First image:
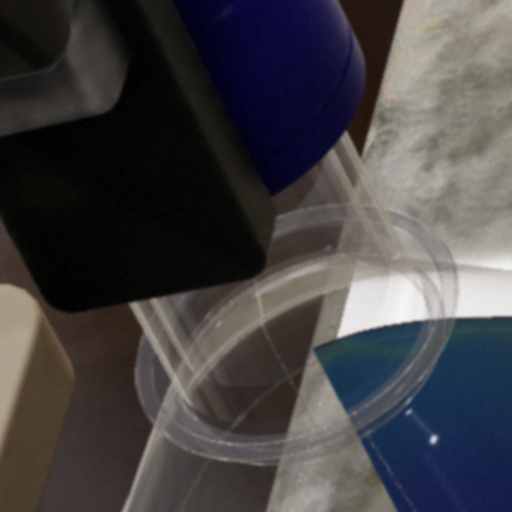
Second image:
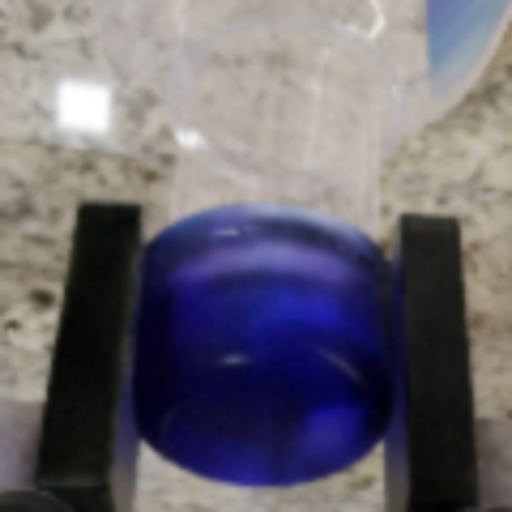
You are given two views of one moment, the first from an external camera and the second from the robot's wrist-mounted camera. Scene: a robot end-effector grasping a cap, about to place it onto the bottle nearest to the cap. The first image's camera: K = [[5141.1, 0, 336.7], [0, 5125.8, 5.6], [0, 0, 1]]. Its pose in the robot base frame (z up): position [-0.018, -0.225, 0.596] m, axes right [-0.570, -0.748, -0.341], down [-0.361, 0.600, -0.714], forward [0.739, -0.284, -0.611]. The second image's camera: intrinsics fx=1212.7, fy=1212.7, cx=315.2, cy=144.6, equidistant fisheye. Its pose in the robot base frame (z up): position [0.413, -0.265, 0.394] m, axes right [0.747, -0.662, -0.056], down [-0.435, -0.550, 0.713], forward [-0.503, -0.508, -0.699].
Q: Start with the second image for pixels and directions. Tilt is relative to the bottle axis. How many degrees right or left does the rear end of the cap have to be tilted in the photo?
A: 3° left.

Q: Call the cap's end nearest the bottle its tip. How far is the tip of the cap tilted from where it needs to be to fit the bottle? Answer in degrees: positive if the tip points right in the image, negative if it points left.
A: -3°

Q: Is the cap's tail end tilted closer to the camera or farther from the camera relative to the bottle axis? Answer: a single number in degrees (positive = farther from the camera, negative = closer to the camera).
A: 0

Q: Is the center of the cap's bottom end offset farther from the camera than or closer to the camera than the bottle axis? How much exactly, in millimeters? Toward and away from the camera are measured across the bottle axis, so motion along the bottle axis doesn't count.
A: 2.1 mm farther

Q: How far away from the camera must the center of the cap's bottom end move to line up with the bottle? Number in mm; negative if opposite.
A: -2.1

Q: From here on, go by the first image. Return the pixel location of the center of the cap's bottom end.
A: (208, 120)

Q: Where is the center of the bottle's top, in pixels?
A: (215, 175)

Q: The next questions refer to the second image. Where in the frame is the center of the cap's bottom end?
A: (264, 287)

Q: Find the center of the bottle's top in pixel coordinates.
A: (273, 229)

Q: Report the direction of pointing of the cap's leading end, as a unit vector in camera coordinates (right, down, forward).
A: [0.00, -0.71, 0.70]

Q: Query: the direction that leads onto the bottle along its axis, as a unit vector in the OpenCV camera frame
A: [0.06, -0.71, 0.70]

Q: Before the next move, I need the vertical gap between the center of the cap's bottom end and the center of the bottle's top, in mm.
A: 7.2

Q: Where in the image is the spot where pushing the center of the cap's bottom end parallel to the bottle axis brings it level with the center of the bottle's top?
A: (269, 240)

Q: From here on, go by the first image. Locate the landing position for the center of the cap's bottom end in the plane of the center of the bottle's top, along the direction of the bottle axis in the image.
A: (236, 175)
